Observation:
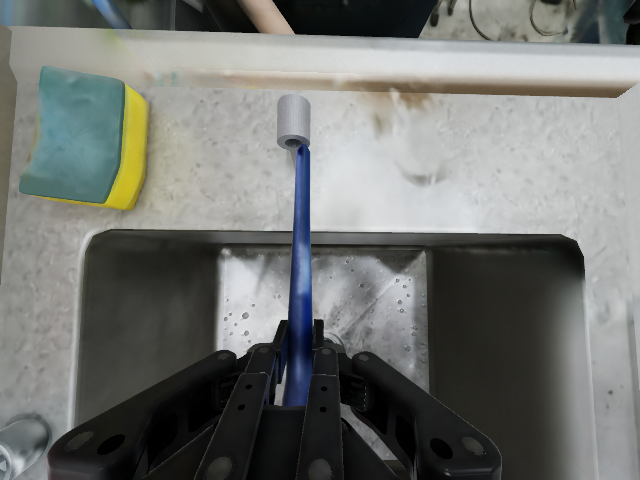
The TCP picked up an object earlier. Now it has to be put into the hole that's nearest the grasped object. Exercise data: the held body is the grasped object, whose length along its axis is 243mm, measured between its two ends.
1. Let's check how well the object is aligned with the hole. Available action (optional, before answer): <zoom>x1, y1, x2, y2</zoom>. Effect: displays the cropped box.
<zoom>240, 100, 340, 200</zoom>
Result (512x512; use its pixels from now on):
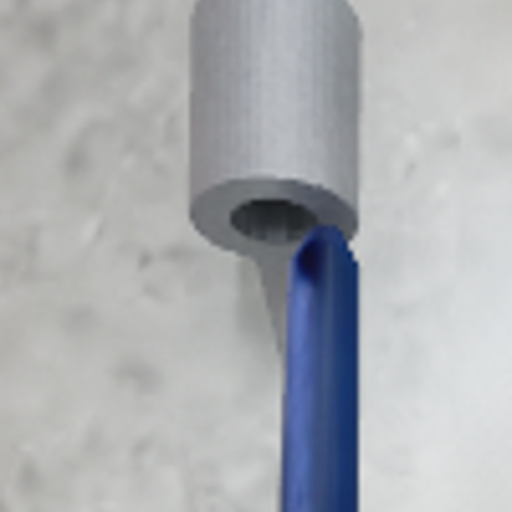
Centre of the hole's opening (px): (274, 222)
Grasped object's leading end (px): (324, 234)
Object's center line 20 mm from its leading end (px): (322, 377)
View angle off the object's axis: 64.5 degrees
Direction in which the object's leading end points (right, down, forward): [0.01, -1.00, 0.03]
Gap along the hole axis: 1.7 mm
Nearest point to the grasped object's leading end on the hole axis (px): (274, 234)
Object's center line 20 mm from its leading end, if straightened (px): (323, 376)
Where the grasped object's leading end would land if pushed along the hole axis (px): (325, 222)
